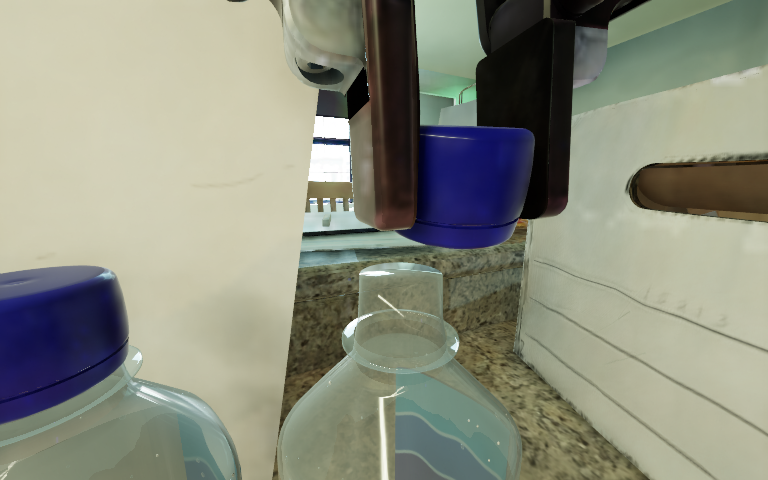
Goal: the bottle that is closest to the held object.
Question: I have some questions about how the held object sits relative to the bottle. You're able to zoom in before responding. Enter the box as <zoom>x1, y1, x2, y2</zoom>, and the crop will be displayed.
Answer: <zoom>320, 50, 630, 360</zoom>
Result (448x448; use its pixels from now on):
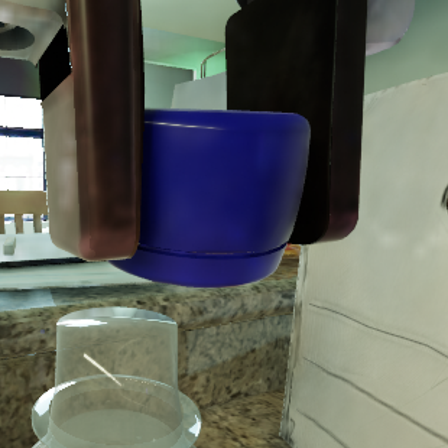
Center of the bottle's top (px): [116, 322]
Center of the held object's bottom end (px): [184, 253]
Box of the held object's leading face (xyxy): [96, 228, 278, 290]
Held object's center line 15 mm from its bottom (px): [195, 159]
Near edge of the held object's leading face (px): [190, 289]
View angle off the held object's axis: 71.3°
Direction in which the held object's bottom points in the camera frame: [-0.03, 0.92, 0.38]
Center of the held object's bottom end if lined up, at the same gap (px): [117, 246]
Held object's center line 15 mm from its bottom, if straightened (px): [188, 158]
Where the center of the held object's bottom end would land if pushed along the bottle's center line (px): [180, 338]
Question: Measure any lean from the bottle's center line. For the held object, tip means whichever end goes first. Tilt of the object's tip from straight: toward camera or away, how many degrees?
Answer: Away, 11.4°
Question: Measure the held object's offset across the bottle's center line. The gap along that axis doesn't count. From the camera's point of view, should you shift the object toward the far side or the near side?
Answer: The far side
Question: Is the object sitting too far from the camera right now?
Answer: No
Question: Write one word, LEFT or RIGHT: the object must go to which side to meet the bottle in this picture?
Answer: LEFT
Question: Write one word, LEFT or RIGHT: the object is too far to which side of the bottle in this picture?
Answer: RIGHT
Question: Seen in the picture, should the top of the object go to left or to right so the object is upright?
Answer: left
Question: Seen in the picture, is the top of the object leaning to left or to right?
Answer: right
